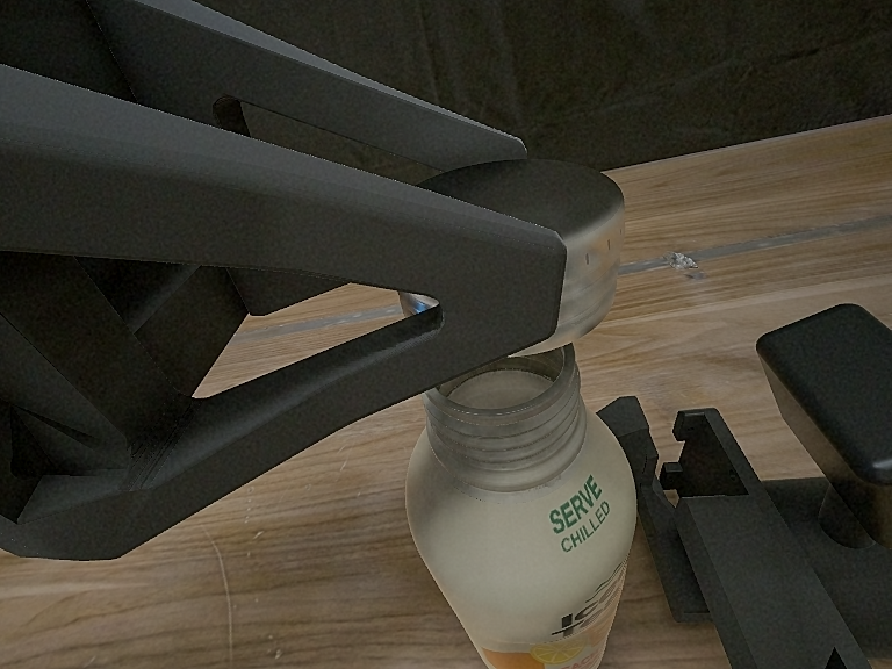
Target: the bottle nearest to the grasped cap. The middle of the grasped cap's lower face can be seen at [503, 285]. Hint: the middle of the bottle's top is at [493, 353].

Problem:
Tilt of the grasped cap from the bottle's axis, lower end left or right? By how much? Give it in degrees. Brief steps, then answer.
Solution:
Lower end at [503, 285]
10 mm back along its center line: [500, 236]
If it were straight, that would be at [497, 237]
The difference has a component of 3.3 px right
At about 5.96 px/mm, that's 3.3 / 5.96 = 0.6 mm
Its back end leans asin(0.6 / 10) = 3° that way, so its lower end points left
=> left, 3°
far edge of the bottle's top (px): [488, 306]
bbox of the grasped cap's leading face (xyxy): [401, 236, 614, 357]
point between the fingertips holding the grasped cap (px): [539, 221]
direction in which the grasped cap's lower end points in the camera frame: [0.14, 0.76, 0.64]
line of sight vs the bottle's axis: 47°
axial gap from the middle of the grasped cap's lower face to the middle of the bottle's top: 16.2 mm
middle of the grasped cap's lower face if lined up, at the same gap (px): [483, 290]
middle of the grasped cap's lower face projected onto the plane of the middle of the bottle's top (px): [511, 348]
